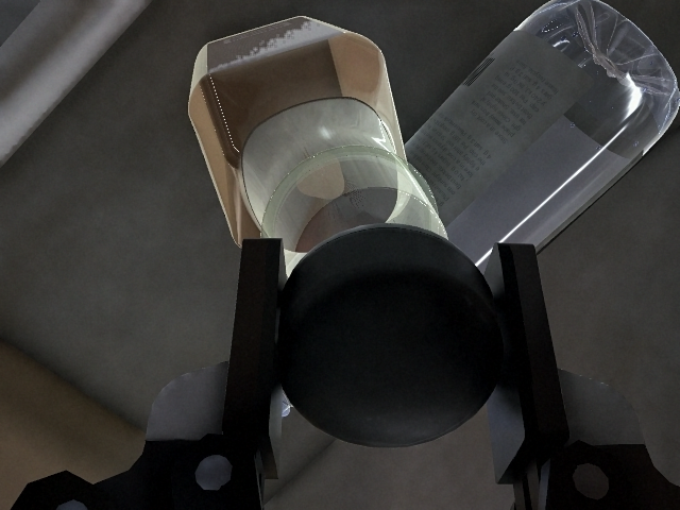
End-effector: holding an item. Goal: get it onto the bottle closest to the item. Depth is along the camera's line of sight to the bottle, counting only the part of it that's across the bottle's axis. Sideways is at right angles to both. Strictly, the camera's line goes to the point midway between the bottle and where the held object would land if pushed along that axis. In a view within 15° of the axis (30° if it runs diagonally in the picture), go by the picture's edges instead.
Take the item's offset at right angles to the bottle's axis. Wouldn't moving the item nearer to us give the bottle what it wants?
Yes
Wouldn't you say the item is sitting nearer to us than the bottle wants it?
No
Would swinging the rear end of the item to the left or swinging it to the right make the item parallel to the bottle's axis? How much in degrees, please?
Right, 11°
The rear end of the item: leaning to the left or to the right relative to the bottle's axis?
Left
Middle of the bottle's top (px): (373,265)
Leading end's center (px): (384,316)
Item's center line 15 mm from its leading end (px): (389,365)
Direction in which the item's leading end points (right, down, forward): [0.00, -0.46, 0.89]
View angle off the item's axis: 33°
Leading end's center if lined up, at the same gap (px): (380,276)
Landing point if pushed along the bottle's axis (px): (377,304)
